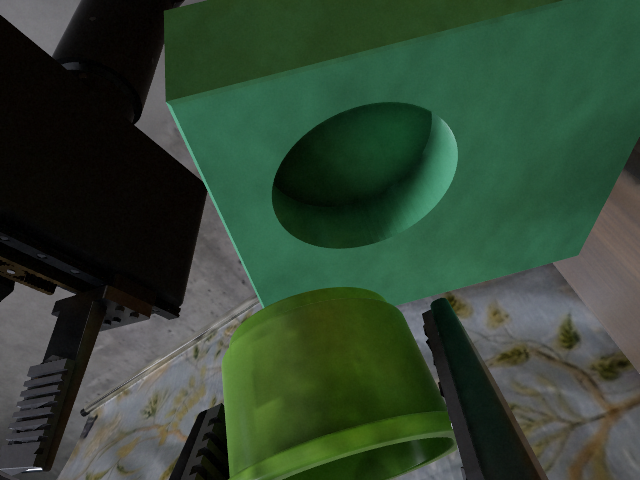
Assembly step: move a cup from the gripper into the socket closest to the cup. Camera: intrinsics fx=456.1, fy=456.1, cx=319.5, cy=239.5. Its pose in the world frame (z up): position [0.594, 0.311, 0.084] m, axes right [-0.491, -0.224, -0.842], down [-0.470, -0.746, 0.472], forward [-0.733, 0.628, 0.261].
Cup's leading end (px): (311, 330)
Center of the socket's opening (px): (366, 186)
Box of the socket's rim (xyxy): [271, 102, 457, 248]
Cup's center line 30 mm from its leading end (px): (348, 469)
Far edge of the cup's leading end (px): (326, 357)
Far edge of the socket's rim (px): (377, 242)
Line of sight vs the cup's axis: 65.5 deg
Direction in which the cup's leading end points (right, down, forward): [-0.25, -0.78, 0.57]
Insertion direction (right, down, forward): [-0.22, -0.75, 0.63]

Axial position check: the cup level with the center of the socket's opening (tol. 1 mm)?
No
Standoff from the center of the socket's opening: 26.8 mm
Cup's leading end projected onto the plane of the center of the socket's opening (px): (289, 243)
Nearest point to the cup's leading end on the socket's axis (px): (403, 272)

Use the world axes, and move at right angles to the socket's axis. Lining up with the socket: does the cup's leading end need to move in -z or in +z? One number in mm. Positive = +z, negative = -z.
-25.6

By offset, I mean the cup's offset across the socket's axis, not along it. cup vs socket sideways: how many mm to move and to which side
23.2 mm, right

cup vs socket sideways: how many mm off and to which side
23.2 mm, left

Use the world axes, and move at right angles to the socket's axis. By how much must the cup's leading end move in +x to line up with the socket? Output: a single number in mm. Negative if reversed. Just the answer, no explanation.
4.3

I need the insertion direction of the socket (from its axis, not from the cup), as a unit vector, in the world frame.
[0.00, 1.00, 0.00]

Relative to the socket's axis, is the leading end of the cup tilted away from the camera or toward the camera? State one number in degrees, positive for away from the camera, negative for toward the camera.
-4.0

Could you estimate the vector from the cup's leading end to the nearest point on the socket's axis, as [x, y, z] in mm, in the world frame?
[4.3, 0.0, -25.6]

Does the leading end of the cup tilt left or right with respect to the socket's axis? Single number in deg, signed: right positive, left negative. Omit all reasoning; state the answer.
-0.8

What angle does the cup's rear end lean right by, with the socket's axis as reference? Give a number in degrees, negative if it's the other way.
0.8

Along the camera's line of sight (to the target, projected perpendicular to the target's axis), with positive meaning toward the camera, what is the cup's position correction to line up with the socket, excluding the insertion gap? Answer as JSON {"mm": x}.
{"mm": 11.7}

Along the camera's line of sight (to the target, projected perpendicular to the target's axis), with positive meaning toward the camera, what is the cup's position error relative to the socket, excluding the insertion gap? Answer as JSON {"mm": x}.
{"mm": -11.7}
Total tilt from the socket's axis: 4.1 deg
